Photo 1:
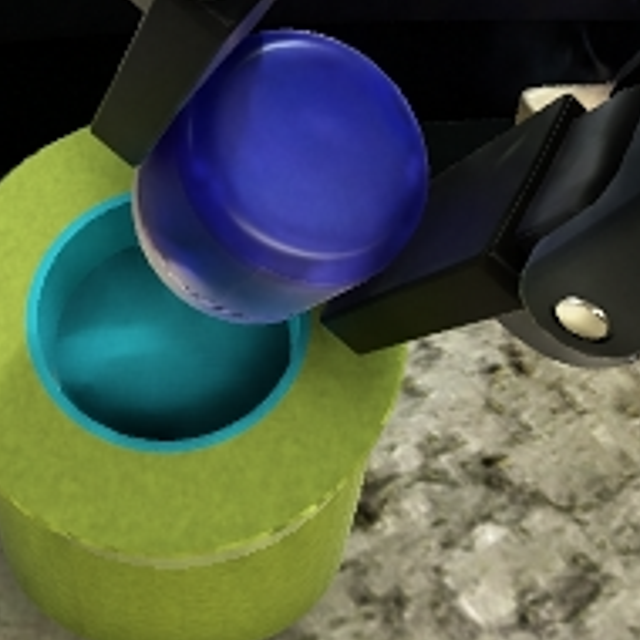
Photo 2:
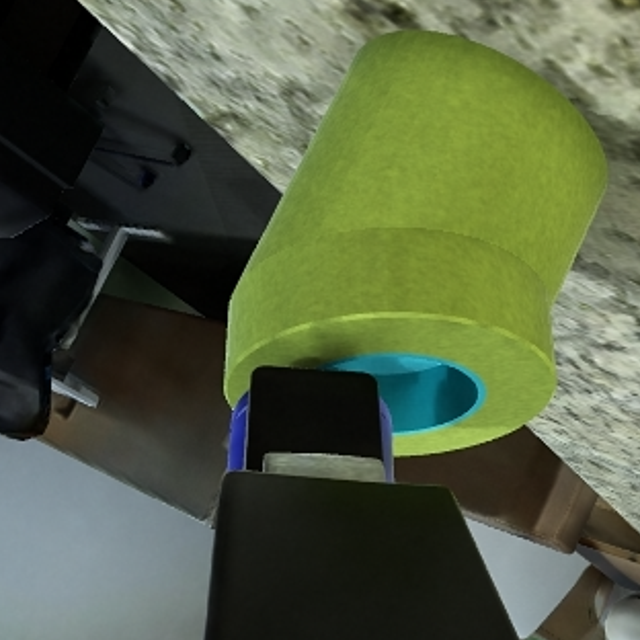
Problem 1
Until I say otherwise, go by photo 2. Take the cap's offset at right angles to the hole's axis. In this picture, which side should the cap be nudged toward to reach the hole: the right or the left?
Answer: It should be nudged toward the right.
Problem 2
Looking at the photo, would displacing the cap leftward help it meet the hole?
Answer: No
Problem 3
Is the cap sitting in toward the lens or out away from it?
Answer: in
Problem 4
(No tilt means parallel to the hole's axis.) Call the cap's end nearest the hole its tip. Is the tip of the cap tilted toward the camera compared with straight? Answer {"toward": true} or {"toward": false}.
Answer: {"toward": false}
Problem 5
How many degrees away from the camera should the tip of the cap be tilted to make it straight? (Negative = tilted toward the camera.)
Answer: -20°
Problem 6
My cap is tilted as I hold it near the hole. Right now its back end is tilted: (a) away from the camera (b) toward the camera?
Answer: b
